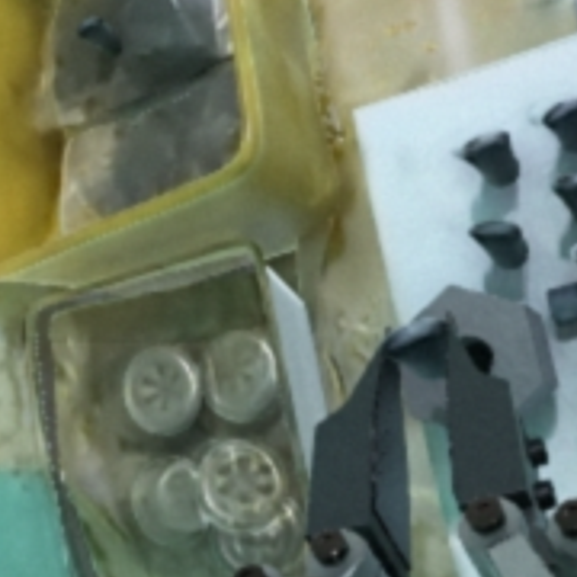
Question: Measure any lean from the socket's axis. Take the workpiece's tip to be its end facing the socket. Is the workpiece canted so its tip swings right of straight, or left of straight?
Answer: Left

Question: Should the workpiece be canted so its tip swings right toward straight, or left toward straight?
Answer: Right

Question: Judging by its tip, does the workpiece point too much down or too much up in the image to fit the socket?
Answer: down

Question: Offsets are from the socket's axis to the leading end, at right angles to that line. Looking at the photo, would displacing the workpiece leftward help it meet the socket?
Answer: No

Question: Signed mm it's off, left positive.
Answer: 1.6 mm

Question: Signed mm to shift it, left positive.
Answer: -1.6 mm
